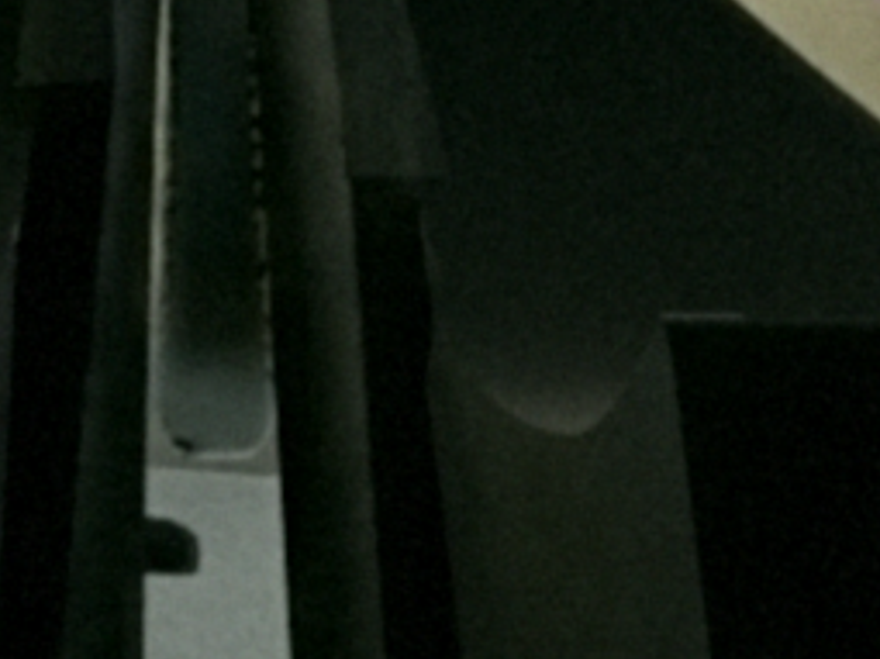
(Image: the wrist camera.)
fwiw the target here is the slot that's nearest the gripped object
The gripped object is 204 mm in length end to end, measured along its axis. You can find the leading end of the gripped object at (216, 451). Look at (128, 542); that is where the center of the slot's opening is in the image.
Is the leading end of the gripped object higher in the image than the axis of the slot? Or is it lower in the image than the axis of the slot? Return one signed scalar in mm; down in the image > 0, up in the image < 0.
-3
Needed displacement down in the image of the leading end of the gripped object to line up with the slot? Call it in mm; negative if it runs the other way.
+3
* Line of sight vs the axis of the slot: 22°
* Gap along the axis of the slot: 14 mm
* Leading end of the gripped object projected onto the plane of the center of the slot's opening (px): (164, 503)
